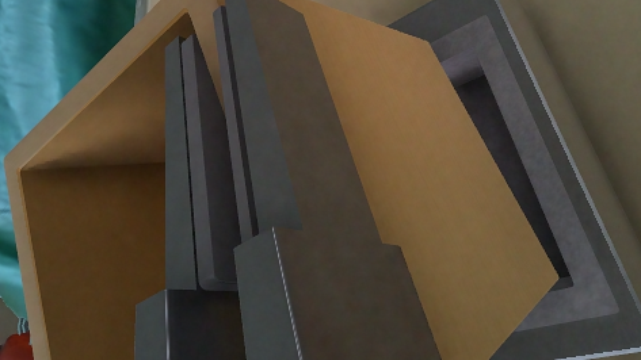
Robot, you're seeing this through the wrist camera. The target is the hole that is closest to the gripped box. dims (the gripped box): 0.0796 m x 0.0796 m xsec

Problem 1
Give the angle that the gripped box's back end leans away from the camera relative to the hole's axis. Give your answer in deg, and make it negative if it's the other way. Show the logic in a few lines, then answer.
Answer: If it were straight, the gripped box would be seen about 30° from end-on
It's seen about 29° from end-on
Its back end leans 30 - 29 = 1° toward the camera, so its leading end points away from the camera
Final answer: -1
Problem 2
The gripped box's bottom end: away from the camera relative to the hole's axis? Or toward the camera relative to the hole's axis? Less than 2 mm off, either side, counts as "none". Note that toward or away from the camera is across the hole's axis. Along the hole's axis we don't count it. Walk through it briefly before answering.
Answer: Leading end at (385, 200), hole at (412, 193)
Gap along the axis ≈ 22.0 mm
Pushed straight in, it lands at (414, 199)
Its miss has a component of 1.4 px toward the camera
Scale that way ≈ 2.43 px/mm
Offset = 1.4 / 2.43 = 0.6 mm
Final answer: none
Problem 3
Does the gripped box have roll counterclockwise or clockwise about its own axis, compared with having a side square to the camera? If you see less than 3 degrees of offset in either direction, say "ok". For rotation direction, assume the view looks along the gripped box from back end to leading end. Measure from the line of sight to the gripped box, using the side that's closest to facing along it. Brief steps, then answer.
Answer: Across its leading end, its midline runs from (339, 99) to (440, 321)
Square to the camera, that would run from (357, 89) to (416, 326)
So it's rolled about 12° counterclockwise
Final answer: counterclockwise
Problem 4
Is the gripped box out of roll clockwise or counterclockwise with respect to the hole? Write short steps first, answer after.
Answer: Across its leading end, its midline runs from (339, 99) to (440, 321)
Matched to the hole, that would run from (348, 93) to (428, 324)
So it's rolled about 6° counterclockwise
Final answer: counterclockwise
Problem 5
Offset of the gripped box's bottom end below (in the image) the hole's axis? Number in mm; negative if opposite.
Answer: 2.2
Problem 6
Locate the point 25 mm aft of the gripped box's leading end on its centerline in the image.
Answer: (346, 209)
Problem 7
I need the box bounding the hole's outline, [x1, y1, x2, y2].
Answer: [303, 46, 575, 333]
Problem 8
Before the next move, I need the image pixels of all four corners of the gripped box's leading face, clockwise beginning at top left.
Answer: (266, 147), (427, 40), (560, 278), (344, 355)
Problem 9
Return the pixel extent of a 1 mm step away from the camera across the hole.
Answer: 2.4
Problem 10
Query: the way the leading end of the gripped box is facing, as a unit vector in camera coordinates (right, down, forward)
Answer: [0.59, 0.10, 0.80]
